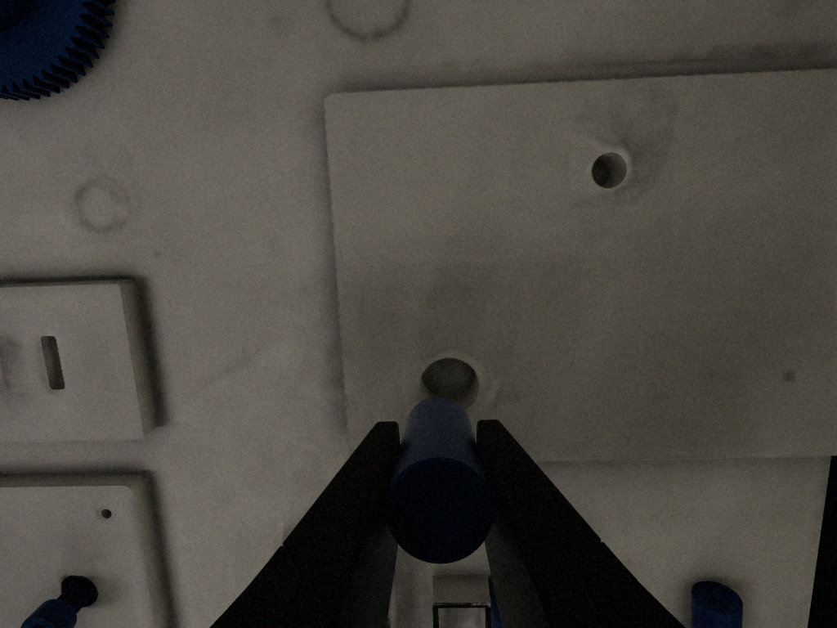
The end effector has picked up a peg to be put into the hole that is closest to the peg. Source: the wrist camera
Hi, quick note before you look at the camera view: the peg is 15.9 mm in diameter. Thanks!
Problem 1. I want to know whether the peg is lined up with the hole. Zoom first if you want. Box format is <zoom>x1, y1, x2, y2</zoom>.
<zoom>220, 198, 650, 628</zoom>
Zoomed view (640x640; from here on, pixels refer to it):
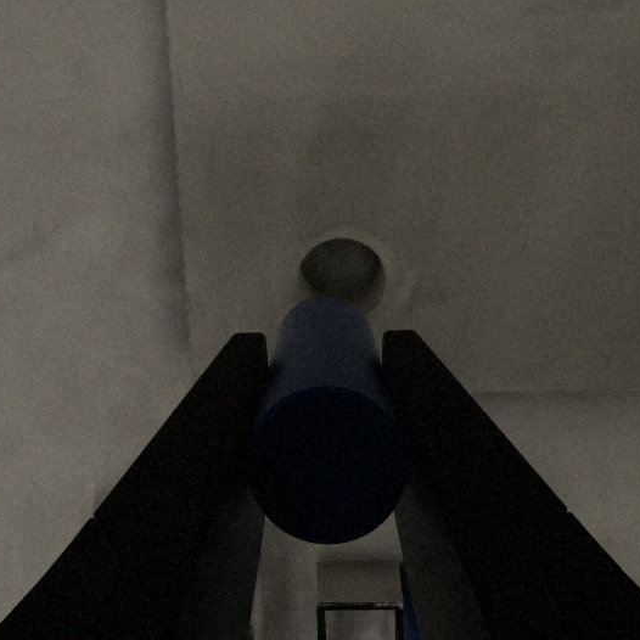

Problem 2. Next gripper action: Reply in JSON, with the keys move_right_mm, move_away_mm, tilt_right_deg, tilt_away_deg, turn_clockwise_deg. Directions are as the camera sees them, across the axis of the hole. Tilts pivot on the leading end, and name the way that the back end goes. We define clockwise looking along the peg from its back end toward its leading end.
{"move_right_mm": 3.3, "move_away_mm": -1.5, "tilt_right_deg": 0, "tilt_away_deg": 11, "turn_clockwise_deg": 0}

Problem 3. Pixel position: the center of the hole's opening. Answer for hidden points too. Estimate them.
(341, 280)

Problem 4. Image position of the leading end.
(325, 343)

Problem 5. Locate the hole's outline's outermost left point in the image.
(297, 282)

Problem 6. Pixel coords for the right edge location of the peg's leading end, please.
(374, 342)

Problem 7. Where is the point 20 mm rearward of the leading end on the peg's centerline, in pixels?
(325, 380)

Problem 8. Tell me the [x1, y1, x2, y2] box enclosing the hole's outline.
[297, 238, 385, 322]

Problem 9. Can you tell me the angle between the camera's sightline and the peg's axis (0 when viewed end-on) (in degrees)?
14.0

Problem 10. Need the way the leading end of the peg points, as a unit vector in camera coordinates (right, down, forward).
[0.04, -0.02, 1.00]

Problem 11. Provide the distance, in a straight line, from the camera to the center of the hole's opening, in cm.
15.0 cm

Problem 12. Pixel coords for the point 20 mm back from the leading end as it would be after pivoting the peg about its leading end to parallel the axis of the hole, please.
(325, 406)

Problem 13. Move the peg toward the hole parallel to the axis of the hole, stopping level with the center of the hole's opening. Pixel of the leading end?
(324, 288)
